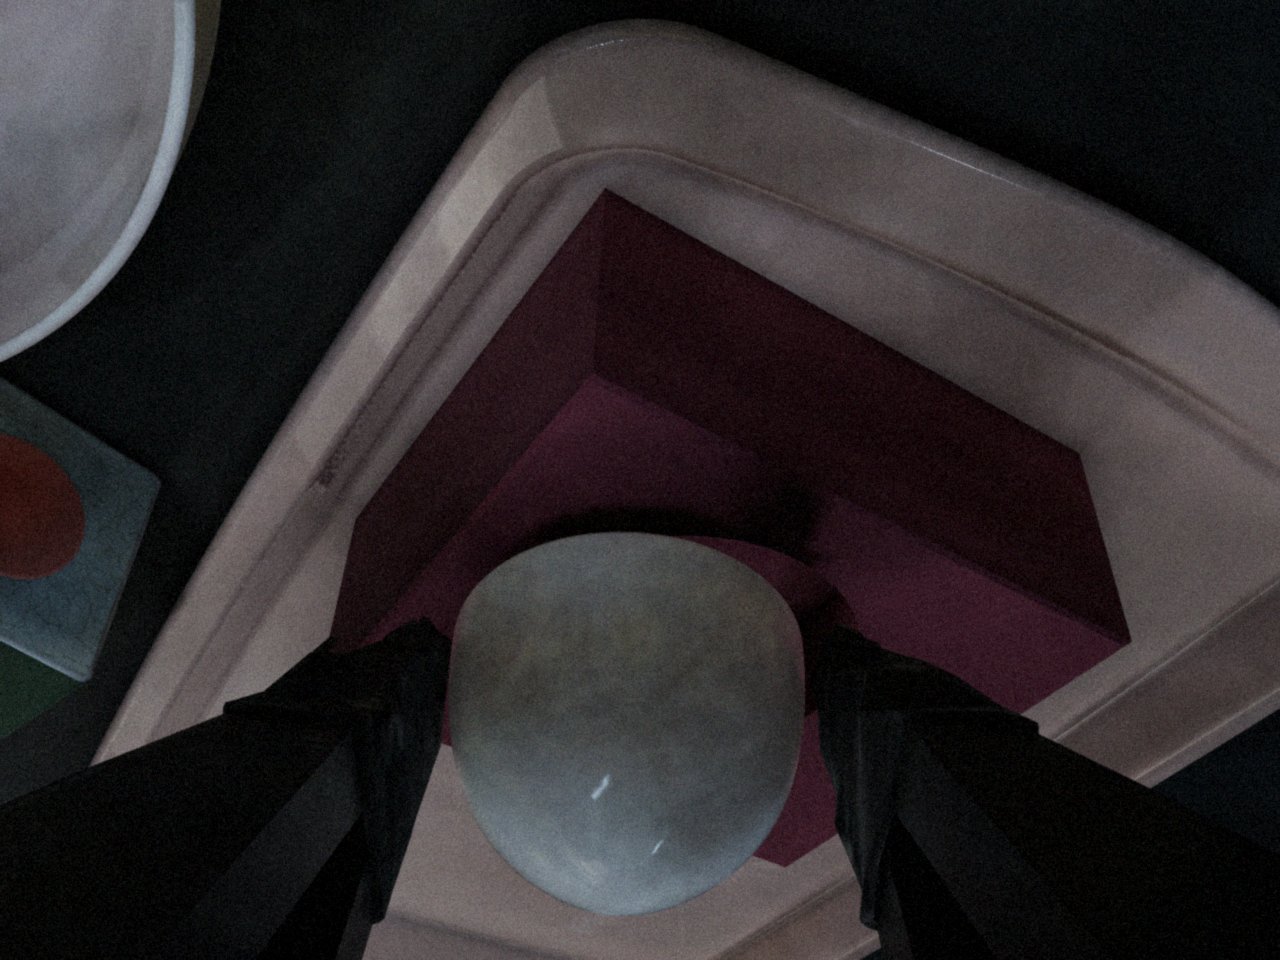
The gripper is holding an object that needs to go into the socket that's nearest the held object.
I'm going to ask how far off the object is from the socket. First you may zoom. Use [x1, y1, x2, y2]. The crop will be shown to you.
[200, 200, 960, 960]
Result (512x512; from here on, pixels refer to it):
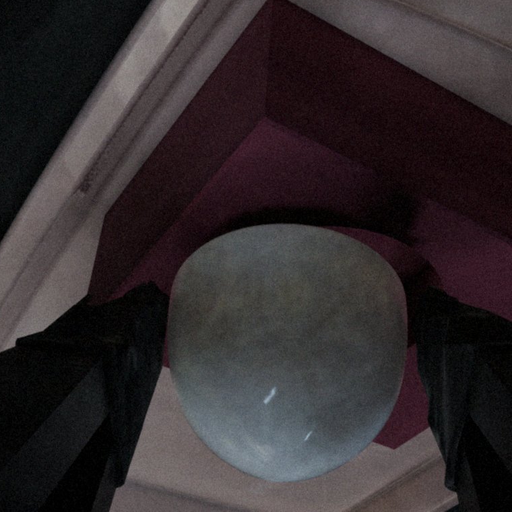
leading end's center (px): [287, 300]
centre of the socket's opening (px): [328, 302]
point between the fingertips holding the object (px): [288, 306]
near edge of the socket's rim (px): [331, 226]
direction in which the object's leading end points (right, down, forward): [0.02, -0.69, 0.72]
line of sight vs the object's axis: 51°
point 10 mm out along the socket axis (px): [328, 349]
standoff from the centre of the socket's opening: 8 mm
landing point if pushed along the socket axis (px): [288, 263]
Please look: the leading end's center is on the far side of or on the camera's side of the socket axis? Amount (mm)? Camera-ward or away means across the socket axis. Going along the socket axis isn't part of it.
camera's side, 11 mm
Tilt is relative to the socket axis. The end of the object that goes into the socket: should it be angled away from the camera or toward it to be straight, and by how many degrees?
Toward the camera, 2°
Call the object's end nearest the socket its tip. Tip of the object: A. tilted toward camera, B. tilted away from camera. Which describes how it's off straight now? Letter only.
B
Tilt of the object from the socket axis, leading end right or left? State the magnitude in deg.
0°
